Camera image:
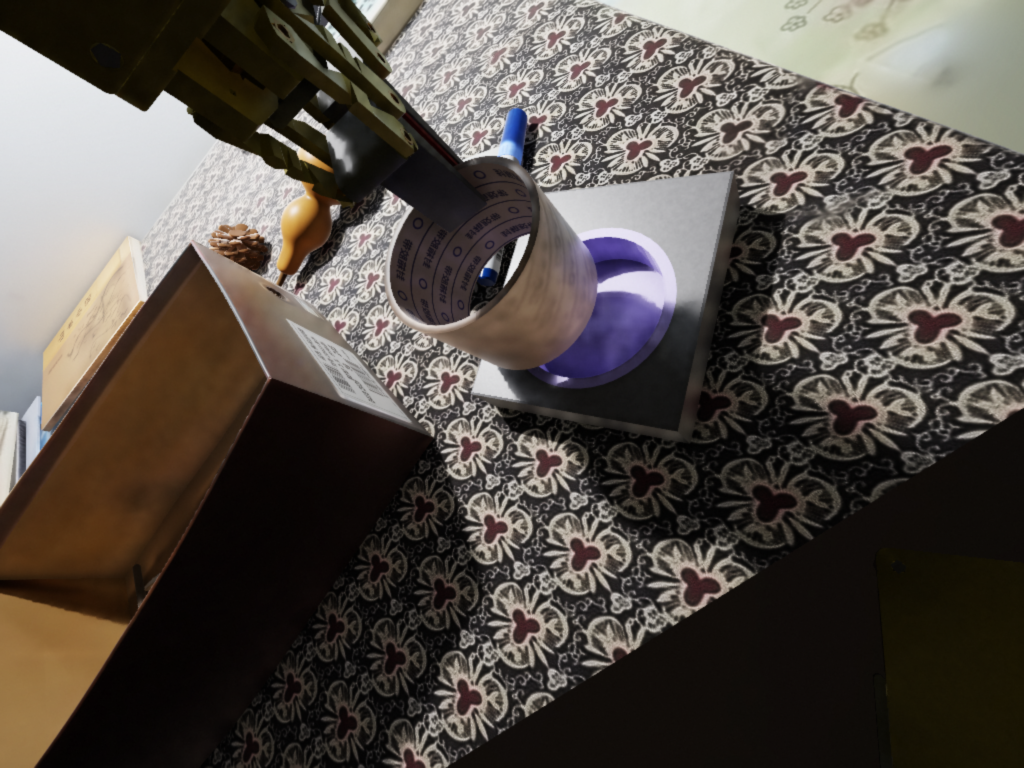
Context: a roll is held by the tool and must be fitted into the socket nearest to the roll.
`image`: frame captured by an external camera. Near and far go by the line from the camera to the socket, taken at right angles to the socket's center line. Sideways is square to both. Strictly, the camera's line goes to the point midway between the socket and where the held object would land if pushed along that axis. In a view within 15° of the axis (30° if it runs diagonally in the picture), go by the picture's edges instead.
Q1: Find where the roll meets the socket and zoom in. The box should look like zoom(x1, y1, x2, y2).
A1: zoom(300, 70, 710, 480)
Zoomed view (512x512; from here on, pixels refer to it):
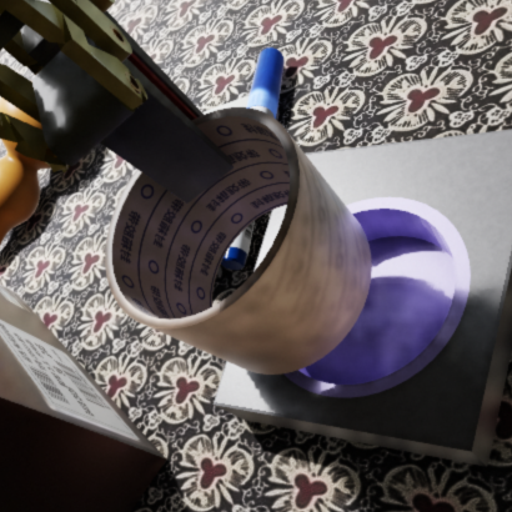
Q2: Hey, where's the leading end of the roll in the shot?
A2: (282, 283)
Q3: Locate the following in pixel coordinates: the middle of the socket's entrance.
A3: (356, 294)
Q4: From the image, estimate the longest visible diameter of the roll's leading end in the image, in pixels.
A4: 191 px
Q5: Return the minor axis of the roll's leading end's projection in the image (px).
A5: 152 px
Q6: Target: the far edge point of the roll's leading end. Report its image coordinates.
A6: (234, 232)
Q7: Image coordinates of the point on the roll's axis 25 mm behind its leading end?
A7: (251, 259)
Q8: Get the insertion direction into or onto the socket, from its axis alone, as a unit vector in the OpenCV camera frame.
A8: [0.51, 0.30, 0.81]
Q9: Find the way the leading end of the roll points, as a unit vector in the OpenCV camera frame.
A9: [0.51, 0.21, 0.83]
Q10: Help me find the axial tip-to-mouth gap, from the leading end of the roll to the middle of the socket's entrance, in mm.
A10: 15.3 mm
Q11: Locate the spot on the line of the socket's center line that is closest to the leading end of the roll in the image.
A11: (342, 277)
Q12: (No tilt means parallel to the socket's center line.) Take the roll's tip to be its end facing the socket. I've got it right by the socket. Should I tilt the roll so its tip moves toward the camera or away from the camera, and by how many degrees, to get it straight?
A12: Tip toward the camera, 4.1°
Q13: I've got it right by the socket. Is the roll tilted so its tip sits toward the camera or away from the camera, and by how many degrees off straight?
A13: Tip away from the camera, 4.1°
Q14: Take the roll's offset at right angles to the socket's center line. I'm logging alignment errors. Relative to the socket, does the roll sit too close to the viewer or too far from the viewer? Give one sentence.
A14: It sits too far from the viewer.
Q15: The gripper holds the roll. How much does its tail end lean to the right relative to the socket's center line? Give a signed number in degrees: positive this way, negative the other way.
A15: -3.4
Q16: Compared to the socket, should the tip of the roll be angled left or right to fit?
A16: Left.
